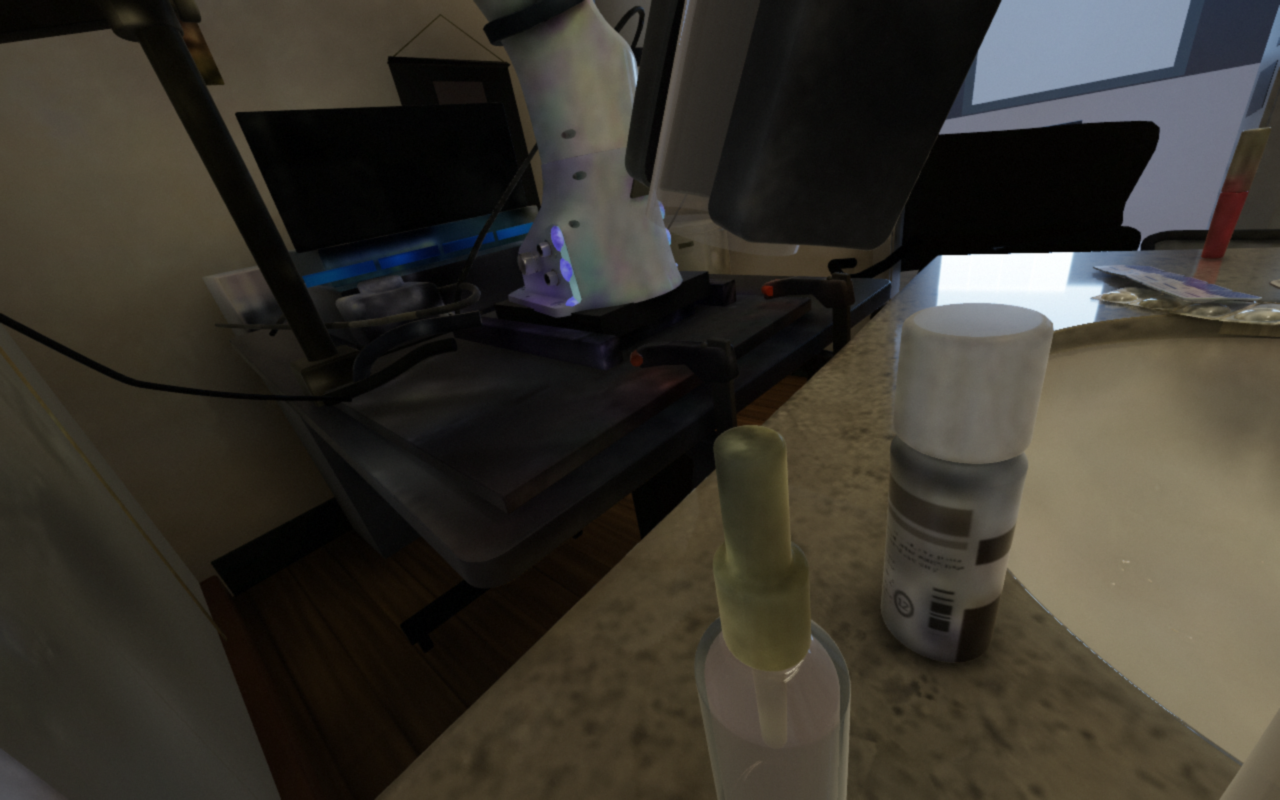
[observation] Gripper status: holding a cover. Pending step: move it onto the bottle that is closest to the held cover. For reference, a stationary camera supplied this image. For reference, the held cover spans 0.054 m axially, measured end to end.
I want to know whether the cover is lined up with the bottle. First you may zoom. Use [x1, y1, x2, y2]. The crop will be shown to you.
[510, 110, 980, 580]
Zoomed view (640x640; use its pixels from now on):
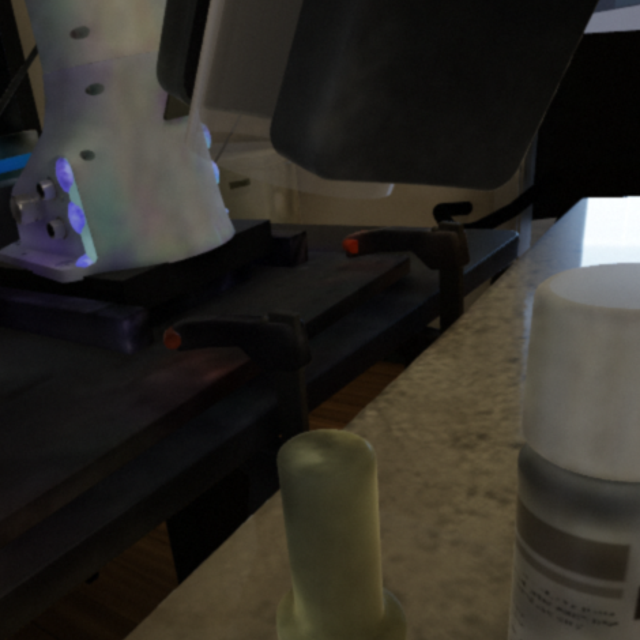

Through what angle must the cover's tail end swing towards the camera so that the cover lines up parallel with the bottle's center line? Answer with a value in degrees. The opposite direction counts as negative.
-5

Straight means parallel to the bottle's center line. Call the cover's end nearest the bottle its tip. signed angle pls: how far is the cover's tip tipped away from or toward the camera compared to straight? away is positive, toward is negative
+5°

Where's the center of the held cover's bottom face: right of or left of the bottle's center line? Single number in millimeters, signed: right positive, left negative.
-1

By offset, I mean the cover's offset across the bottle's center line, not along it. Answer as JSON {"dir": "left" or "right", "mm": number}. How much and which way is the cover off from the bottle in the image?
{"dir": "left", "mm": 1}

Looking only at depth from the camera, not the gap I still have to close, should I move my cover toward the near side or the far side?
Toward the far side.

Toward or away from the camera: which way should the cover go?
Away from the camera

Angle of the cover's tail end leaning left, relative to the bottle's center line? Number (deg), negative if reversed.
-21
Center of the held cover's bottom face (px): [287, 162]
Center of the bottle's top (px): [324, 449]
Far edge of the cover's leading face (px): [289, 142]
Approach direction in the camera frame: [0.16, 0.89, 0.42]
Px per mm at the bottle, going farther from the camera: 4.2
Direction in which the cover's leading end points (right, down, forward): [-0.19, 0.82, 0.54]
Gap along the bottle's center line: 34 mm
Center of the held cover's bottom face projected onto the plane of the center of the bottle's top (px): [313, 454]
